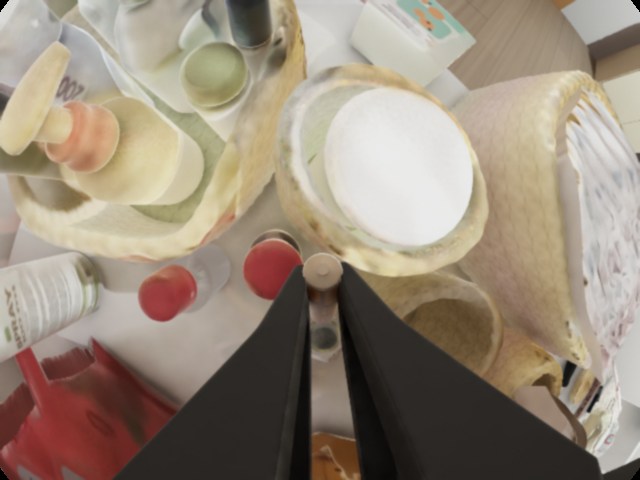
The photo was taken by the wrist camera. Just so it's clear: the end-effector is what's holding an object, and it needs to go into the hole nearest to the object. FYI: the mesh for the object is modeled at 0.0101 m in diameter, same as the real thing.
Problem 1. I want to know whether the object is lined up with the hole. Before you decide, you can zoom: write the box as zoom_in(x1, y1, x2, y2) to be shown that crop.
zoom_in(260, 240, 390, 370)
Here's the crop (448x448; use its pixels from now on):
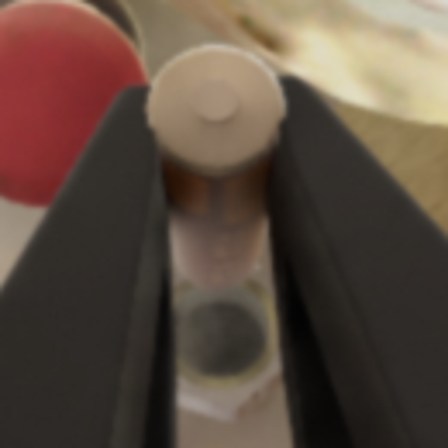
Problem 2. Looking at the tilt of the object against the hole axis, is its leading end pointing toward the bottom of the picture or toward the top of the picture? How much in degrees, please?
up, 2°
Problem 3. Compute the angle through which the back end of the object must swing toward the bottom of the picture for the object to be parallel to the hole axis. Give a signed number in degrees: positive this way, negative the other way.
-2
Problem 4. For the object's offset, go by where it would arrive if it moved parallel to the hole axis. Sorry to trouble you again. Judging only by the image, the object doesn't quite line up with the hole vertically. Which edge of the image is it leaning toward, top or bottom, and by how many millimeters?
Top, 3 mm
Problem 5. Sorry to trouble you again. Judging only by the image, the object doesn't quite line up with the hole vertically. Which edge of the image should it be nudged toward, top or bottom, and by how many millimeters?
Bottom, 3 mm
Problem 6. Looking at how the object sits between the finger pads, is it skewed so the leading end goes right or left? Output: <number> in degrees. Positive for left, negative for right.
0
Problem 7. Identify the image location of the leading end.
(216, 249)
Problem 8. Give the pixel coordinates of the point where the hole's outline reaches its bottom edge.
(219, 377)
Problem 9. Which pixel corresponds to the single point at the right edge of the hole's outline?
(270, 328)
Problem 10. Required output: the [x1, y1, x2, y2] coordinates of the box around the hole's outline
[168, 280, 269, 377]
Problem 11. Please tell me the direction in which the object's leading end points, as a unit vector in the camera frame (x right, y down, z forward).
[0.01, 0.49, 0.87]
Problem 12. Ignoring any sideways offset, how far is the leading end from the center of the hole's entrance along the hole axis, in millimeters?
Unclear from nearly end-on: about 29 to 44 mm. A look from the side would settle it.
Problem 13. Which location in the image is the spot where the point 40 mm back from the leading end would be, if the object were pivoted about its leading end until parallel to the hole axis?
(215, 102)
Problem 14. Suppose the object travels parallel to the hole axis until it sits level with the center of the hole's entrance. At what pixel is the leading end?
(217, 307)
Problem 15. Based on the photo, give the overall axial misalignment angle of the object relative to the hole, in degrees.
2°
